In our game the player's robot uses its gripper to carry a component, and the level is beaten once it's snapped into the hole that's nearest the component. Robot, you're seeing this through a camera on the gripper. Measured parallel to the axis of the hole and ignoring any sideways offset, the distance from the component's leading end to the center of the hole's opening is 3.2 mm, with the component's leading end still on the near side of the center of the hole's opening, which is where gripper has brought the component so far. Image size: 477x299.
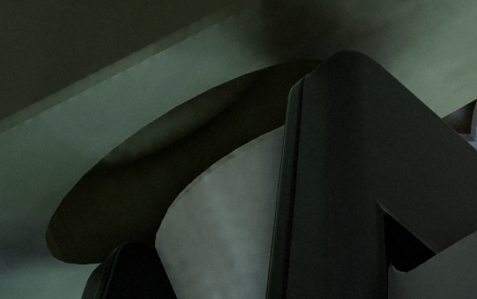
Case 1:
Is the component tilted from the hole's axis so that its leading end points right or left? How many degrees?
4 degrees right
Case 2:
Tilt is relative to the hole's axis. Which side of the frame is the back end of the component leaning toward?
Left
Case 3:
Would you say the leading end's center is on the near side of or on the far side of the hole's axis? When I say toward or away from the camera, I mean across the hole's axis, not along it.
far side
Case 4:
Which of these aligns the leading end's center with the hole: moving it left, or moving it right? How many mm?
5.0 mm left
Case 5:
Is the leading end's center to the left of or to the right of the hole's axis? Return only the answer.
right
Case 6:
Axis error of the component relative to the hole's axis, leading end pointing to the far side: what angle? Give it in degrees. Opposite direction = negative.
5
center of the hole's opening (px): (204, 169)
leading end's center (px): (275, 185)
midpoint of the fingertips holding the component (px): (291, 229)
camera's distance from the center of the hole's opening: 8.6 cm
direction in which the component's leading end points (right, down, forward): [-0.39, -0.76, 0.52]
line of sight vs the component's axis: 69 degrees
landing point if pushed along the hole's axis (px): (258, 158)
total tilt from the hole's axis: 6 degrees
